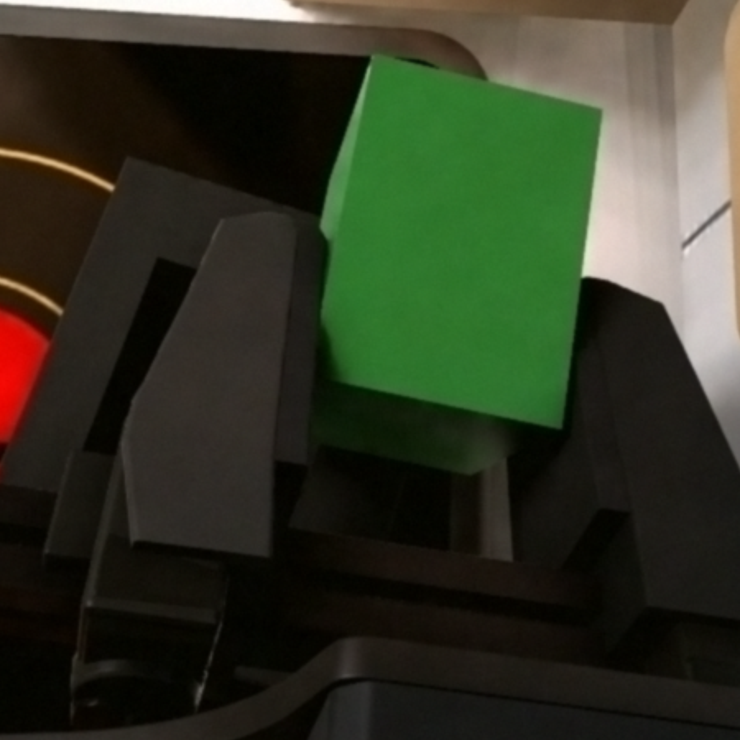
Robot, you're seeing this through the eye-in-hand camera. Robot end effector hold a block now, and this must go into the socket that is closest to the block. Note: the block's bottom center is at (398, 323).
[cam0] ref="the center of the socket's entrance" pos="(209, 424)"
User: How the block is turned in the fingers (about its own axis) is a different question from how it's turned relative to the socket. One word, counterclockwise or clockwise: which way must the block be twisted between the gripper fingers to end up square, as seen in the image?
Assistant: counterclockwise
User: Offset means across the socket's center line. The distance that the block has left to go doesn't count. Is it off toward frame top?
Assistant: Yes
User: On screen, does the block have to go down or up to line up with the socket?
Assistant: Down
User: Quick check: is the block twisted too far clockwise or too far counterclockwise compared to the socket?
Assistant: counterclockwise
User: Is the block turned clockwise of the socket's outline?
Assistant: No.
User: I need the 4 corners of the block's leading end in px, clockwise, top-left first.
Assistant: (329, 179), (510, 221), (471, 475), (276, 435)
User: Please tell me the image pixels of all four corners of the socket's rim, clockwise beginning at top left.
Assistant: (157, 256), (360, 321), (266, 606), (48, 534)
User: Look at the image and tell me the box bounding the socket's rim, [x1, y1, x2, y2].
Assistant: [48, 256, 360, 606]
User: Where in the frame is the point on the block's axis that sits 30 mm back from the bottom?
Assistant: (446, 258)
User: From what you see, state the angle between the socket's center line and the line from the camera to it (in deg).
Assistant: 11 deg
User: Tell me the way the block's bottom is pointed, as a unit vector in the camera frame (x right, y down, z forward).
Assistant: [-0.17, 0.29, 0.94]
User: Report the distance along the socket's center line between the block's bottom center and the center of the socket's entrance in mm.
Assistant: Can't tell exactly from nearly end-on: roughly 0 to 16 mm. A look from the side would settle it.
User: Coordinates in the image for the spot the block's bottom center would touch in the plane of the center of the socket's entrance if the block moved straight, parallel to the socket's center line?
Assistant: (396, 332)
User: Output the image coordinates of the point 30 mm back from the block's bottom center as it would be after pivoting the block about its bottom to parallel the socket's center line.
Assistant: (417, 257)
